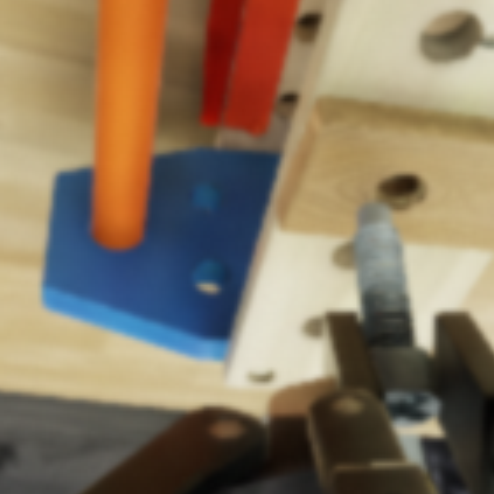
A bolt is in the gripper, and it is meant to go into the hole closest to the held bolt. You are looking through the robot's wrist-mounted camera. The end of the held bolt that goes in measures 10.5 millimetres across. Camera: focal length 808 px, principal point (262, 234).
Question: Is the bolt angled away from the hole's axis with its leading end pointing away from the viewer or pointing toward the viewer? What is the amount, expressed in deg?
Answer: away, 1°

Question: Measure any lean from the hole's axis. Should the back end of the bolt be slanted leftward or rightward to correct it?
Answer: It should be slanted rightward.

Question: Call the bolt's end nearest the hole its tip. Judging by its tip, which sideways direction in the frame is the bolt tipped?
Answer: Right

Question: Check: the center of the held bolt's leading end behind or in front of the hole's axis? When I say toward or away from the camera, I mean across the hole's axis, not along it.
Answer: in front

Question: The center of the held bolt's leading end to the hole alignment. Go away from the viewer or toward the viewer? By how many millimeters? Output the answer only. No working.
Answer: away, 5 mm

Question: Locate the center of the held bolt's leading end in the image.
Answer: (373, 211)

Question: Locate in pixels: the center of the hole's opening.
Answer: (400, 193)

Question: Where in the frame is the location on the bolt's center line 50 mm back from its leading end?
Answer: (397, 400)

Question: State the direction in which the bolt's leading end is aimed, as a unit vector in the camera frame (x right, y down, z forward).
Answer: [-0.01, -0.79, 0.62]

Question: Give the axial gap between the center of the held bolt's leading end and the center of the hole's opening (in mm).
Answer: 8 mm

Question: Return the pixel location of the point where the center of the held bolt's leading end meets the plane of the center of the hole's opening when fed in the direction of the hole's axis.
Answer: (368, 188)
